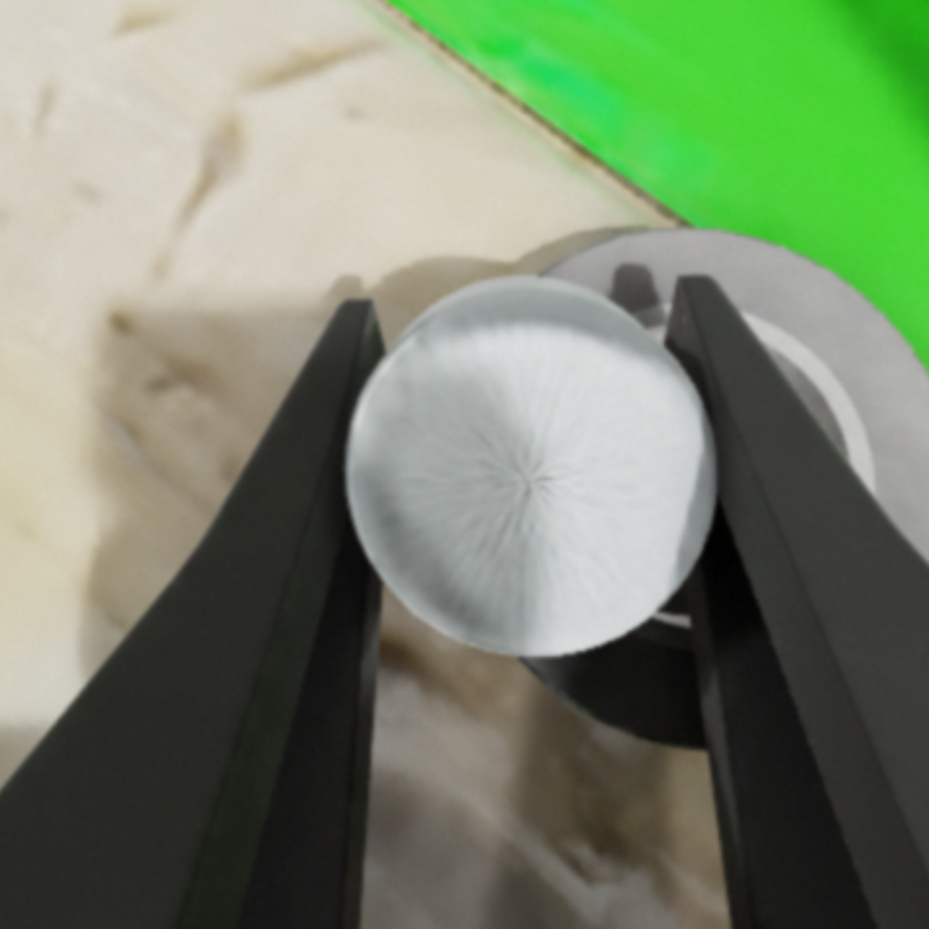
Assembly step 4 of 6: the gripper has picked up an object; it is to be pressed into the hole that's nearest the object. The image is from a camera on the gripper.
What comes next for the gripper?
Swing the object's back end 16.6° up in the image, pivoting on its leading end. Move the object 19.0 mm right and 3.4 mm down in the image. Then guide it straight in.
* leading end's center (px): (524, 431)
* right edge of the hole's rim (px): (851, 468)
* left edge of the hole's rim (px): (547, 469)
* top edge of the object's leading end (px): (520, 275)
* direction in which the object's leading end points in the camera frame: [0.08, -0.02, 1.00]

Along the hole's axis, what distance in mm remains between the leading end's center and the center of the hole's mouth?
Unclear from nearly end-on: roughly 8 to 19 mm. A side view would help.
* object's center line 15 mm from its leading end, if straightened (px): (527, 417)
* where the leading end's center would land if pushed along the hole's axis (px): (522, 438)
